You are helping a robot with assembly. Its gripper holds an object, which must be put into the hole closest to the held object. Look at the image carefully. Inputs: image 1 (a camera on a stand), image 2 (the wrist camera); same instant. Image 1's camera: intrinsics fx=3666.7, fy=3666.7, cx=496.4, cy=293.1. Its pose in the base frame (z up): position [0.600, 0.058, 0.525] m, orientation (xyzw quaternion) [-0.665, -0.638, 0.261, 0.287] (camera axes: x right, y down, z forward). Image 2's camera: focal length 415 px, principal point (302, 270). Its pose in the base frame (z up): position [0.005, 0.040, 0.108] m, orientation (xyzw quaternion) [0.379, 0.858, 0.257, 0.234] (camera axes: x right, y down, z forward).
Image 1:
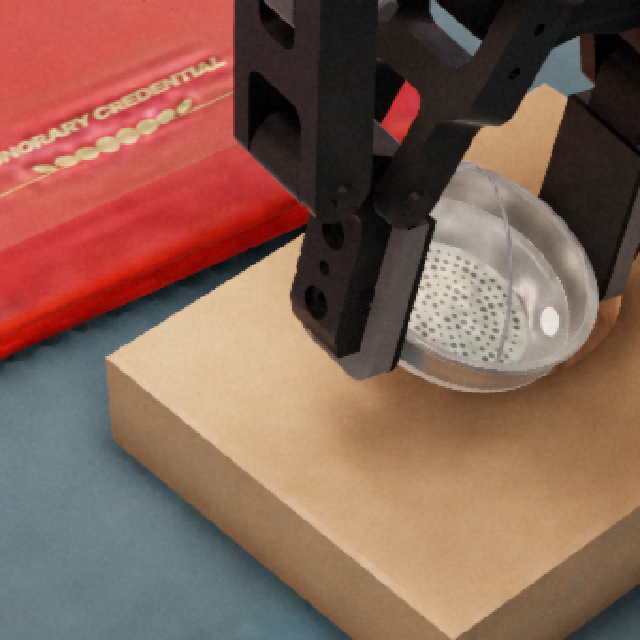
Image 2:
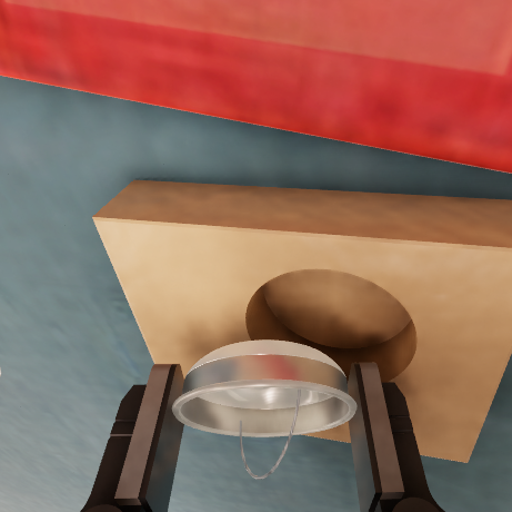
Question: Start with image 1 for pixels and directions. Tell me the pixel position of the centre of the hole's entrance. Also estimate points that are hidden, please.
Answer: (488, 288)

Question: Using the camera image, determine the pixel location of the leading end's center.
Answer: (443, 311)

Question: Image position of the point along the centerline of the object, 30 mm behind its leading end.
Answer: (502, 212)

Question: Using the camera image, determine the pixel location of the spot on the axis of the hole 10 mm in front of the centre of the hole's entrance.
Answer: (489, 251)

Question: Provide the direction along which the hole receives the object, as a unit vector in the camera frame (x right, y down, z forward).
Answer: [-0.02, 0.72, 0.70]

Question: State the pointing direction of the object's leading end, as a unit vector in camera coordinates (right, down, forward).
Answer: [-0.38, 0.61, 0.69]

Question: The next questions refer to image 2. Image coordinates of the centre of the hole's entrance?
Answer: (328, 336)

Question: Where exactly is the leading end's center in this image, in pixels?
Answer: (267, 364)

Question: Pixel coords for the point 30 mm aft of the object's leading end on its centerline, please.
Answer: (264, 473)

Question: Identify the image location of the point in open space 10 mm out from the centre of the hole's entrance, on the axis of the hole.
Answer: (322, 362)

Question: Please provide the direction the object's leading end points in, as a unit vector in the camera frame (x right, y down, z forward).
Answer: [-0.03, -0.83, 0.56]

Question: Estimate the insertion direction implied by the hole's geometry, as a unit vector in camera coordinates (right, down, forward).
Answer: [0.21, -0.62, 0.76]

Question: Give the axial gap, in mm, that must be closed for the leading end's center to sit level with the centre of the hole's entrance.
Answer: 9.1 mm

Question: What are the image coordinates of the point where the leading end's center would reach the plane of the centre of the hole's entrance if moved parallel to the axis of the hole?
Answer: (274, 341)

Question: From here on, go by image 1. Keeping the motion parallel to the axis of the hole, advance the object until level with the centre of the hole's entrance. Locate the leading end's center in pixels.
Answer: (443, 345)

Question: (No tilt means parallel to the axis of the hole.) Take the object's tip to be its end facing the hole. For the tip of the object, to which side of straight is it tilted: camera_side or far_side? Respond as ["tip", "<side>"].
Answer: ["tip", "far_side"]

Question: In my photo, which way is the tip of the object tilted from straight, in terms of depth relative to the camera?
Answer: Away from the camera

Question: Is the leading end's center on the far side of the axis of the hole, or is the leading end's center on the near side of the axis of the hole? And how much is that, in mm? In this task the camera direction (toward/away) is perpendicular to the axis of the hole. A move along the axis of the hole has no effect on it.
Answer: Near side, 15.9 mm

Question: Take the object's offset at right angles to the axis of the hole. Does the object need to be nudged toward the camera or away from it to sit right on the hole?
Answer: Away from it

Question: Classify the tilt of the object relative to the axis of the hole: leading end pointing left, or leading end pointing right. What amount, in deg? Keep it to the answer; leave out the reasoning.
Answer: Left, 21°

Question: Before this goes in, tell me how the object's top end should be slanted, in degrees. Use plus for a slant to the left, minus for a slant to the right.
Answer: +21°

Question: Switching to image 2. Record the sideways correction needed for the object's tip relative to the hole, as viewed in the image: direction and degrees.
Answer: Right, 16°
